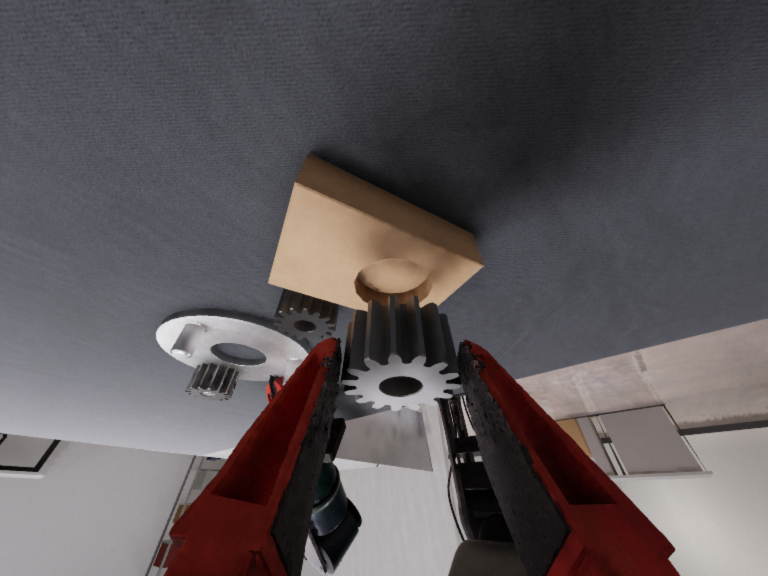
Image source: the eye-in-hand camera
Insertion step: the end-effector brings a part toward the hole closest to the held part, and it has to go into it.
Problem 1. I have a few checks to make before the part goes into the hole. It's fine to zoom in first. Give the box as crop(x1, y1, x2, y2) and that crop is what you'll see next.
crop(250, 110, 560, 420)
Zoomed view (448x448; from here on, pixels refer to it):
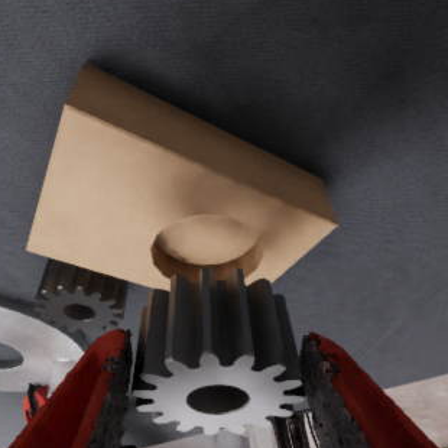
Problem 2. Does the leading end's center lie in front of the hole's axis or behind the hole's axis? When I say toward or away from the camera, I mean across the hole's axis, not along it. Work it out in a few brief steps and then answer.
Leading end at (214, 316), hole at (207, 255)
Gap along the axis ≈ 36.7 mm
Pushed straight in, it lands at (211, 228)
Its miss has a component of 26.9 px toward the viewer
Scale that way ≈ 1.81 px/mm
Offset = 26.9 / 1.81 = 14.9 mm
=> in front
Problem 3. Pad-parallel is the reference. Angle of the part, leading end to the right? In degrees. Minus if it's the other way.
0
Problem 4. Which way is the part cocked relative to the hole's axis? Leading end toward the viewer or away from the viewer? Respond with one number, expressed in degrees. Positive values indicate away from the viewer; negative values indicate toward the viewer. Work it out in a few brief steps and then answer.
If it were straight, the part would be seen about 59° from end-on
It's seen about 52° from end-on
Its tail end leans 59 - 52 = 7° toward the viewer, so its leading end points away from the viewer
=> 7
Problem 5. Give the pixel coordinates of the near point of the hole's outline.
(205, 214)
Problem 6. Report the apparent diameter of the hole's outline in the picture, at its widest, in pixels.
112
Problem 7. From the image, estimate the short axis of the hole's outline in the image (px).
74
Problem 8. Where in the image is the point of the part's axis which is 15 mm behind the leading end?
(216, 362)
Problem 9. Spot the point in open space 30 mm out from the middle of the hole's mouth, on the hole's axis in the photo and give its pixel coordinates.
(208, 323)
